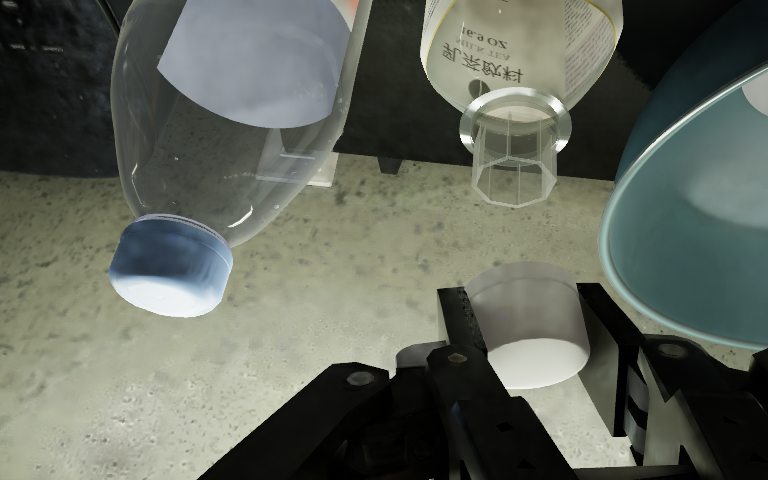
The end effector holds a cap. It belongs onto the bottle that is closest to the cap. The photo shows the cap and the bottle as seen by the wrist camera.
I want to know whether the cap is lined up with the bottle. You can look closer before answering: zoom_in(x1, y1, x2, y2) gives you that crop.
zoom_in(360, 80, 680, 400)
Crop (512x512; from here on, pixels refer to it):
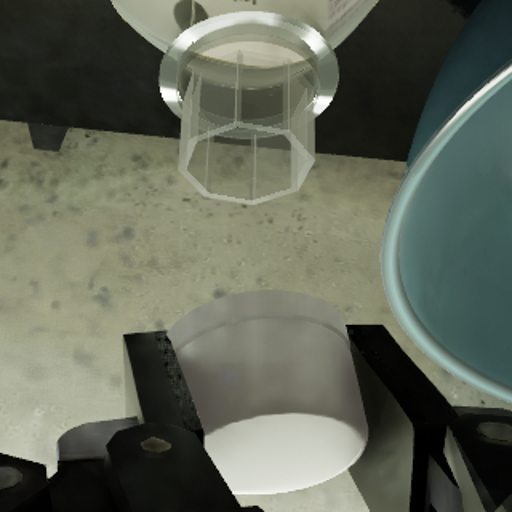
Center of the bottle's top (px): (244, 165)
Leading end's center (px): (252, 343)
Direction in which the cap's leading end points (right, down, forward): [-0.02, -0.78, 0.62]
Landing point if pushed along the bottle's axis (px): (256, 167)
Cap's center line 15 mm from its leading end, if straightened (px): (250, 430)
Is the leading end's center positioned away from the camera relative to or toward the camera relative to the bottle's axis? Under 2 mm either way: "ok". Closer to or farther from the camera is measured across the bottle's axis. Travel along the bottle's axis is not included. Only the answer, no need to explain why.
ok
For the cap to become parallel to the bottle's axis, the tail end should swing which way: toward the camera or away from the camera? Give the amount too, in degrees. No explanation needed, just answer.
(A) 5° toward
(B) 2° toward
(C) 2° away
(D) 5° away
D
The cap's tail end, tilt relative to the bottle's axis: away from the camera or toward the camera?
Toward
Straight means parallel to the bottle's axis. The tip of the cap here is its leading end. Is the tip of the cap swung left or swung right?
It's swung left.
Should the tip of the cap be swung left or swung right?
It should be swung right.
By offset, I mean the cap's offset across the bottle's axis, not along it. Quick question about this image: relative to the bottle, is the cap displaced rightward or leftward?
It's displaced rightward.
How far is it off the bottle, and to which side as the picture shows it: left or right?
2.0 mm to the right
